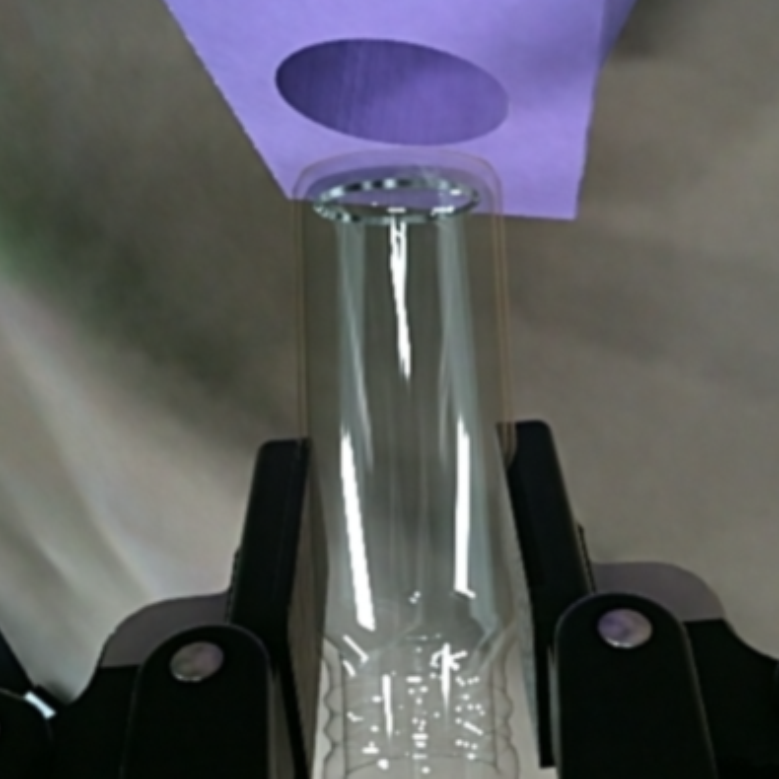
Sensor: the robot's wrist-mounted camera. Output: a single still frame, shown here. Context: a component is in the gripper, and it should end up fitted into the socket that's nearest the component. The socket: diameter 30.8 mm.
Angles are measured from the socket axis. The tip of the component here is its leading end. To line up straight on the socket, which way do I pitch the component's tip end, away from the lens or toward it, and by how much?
Away from the lens, 6°

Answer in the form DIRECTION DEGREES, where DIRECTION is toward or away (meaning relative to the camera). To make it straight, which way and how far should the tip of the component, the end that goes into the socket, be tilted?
away 6

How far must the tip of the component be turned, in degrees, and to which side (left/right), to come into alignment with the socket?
9 degrees, right
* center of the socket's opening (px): [392, 97]
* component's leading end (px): [396, 172]
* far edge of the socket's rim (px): [387, 143]
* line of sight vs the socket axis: 65°
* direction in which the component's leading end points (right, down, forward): [-0.04, -0.99, 0.13]
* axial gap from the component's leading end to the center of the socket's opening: 10 mm
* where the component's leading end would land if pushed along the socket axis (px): [405, 99]
